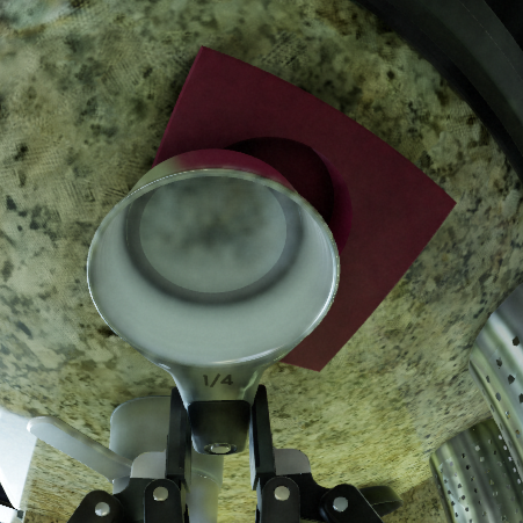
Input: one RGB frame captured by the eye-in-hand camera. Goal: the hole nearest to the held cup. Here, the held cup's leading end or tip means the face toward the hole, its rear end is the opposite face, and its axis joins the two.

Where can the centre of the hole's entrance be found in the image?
(267, 225)
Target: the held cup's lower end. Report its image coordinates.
(213, 236)
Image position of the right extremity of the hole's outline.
(352, 211)
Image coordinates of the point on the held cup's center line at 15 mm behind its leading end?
(213, 266)
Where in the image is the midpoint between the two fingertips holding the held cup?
(218, 398)
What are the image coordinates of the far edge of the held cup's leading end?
(232, 301)
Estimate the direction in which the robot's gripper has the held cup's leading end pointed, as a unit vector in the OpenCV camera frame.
[-0.02, -0.74, 0.67]
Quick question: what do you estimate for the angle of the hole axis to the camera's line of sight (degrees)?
26.5°
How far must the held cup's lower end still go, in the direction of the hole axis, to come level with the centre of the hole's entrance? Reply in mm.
8.0 mm
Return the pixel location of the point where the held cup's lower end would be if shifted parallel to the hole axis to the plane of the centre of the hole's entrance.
(212, 225)
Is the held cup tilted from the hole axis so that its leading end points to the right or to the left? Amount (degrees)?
right, 2.2°
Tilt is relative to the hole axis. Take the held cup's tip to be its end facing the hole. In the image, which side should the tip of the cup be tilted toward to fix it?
Left
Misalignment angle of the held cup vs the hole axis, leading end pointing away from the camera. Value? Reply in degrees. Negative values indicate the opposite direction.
-4.4
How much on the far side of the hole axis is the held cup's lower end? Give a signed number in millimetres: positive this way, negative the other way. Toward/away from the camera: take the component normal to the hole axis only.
-4.4
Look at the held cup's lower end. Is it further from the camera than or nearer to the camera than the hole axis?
nearer
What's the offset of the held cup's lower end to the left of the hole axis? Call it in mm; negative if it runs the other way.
17.0
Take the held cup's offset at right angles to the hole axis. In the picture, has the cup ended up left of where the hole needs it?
Yes
